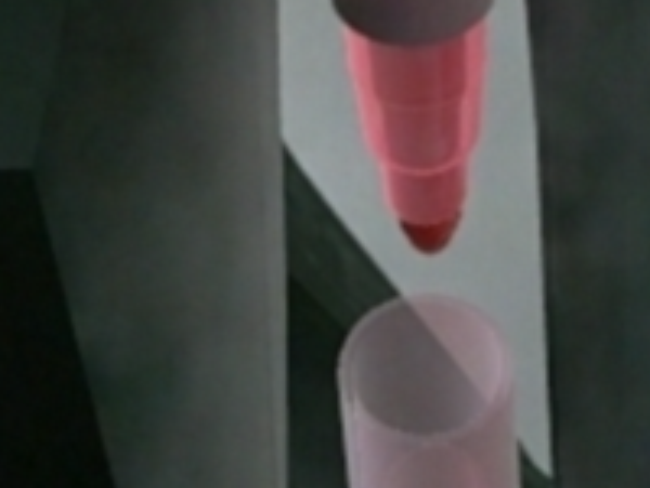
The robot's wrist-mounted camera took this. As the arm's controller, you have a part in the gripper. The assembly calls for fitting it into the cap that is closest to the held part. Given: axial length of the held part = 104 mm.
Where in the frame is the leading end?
(428,250)

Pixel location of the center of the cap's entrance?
(426,366)

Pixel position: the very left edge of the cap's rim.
(351,371)

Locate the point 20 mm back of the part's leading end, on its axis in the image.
(416,59)

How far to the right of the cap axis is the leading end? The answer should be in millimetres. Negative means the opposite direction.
0.7

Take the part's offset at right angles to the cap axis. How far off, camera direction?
7.8 mm too far from the camera.

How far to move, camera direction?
7.8 mm toward the camera.

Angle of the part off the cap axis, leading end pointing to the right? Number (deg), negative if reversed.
0
